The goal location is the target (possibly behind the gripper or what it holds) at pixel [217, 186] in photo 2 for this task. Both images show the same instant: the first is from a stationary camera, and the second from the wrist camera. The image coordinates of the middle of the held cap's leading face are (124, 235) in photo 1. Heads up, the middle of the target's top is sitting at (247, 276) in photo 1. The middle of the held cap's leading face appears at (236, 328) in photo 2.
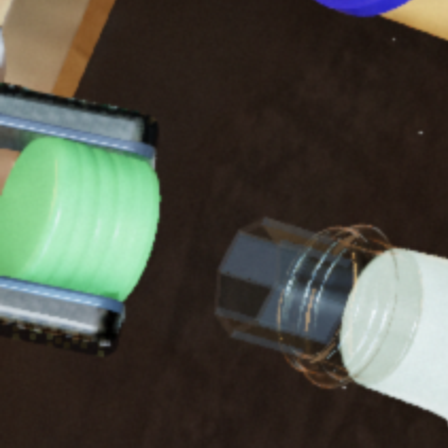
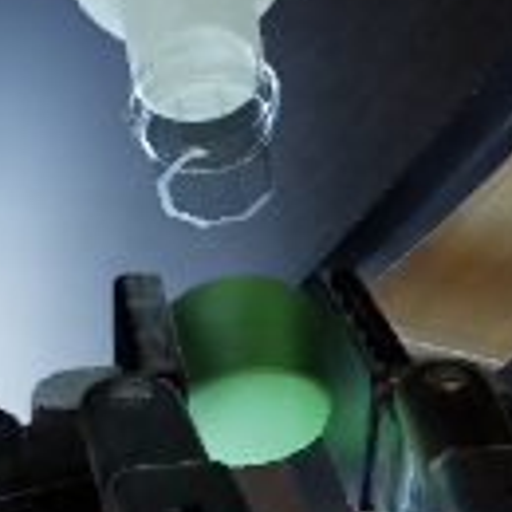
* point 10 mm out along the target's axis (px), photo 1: (196, 261)
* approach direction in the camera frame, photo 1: [0.78, 0.29, 0.56]
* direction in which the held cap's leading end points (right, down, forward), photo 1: [0.83, 0.27, 0.48]
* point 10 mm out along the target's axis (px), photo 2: (225, 233)
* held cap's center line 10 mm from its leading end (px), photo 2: (244, 379)
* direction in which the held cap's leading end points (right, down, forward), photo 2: [-0.04, -0.72, 0.70]
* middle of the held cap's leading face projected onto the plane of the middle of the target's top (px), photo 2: (216, 200)
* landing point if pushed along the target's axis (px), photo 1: (258, 275)

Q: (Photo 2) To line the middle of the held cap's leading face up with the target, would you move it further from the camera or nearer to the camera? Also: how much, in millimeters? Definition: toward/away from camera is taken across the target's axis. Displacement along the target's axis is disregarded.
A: 3.3 mm nearer

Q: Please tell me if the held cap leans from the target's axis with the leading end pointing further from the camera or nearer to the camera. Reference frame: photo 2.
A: further

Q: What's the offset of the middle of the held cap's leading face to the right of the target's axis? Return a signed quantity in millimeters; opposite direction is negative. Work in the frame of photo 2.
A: -0.5
